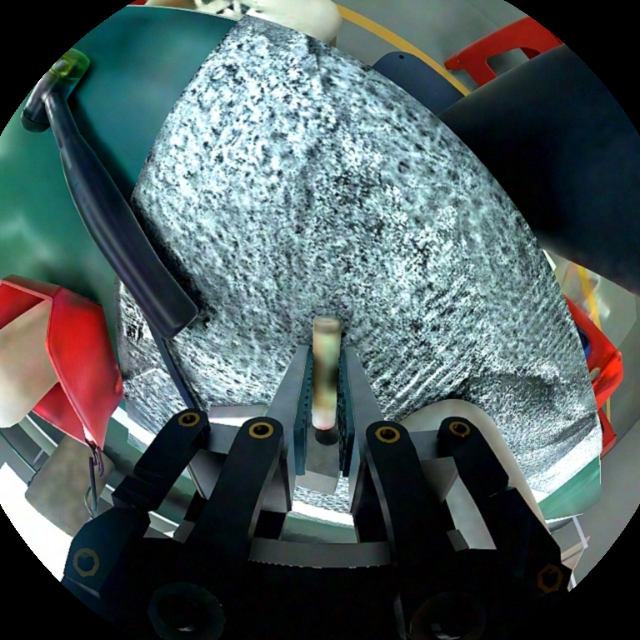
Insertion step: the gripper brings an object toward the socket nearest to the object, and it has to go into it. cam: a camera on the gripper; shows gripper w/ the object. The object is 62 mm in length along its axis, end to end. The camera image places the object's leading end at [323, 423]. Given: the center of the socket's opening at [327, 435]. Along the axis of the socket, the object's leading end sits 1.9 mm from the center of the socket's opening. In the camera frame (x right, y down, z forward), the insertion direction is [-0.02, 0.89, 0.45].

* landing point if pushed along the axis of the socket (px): [323, 425]
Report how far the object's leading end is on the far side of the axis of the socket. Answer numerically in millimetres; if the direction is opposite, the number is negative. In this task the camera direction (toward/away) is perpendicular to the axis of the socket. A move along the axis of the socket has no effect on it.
7
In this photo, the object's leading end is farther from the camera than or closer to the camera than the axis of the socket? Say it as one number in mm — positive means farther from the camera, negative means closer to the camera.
7
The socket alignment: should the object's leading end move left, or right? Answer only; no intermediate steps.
right
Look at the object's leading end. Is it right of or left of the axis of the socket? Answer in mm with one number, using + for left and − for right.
3
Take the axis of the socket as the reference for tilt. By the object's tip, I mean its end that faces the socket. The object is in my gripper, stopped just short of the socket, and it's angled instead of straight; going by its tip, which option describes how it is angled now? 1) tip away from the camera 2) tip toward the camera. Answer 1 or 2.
2
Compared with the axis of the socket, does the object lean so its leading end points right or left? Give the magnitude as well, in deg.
0 degrees
